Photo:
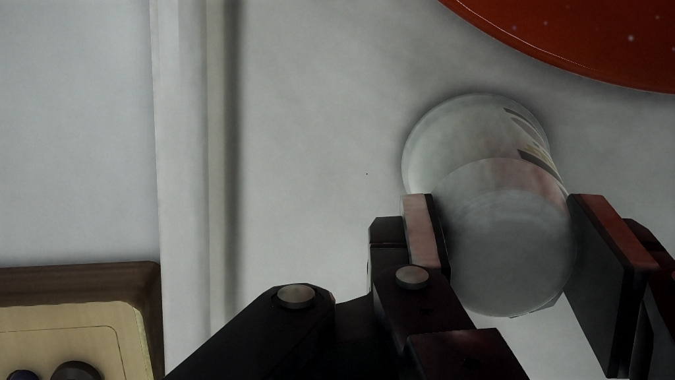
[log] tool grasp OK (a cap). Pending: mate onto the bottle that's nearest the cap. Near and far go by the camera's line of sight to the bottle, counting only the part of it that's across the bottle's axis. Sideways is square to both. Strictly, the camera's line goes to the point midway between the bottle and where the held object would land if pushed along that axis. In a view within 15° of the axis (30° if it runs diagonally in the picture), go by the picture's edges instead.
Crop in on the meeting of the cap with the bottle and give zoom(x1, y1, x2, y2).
zoom(270, 30, 620, 380)
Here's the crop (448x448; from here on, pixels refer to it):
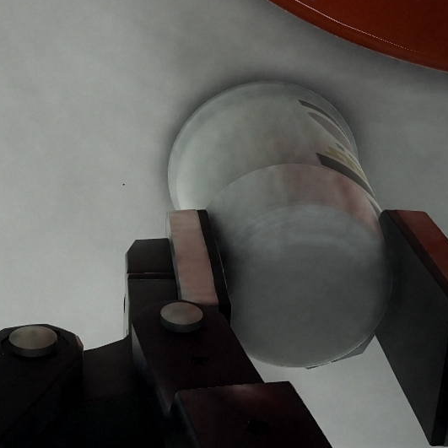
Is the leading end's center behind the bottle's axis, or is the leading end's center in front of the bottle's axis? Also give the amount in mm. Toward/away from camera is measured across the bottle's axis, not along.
in front, 14.4 mm
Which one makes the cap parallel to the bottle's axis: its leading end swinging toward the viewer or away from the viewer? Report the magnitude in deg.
0°
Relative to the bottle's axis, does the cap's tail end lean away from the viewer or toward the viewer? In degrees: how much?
0°
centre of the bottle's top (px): (317, 305)
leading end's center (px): (286, 253)
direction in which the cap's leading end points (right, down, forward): [0.01, -0.38, 0.92]
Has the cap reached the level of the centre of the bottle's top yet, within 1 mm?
no
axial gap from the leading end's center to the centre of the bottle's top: 4.5 mm
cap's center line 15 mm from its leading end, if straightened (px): (302, 295)
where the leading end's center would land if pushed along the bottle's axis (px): (281, 241)
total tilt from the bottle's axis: 0°
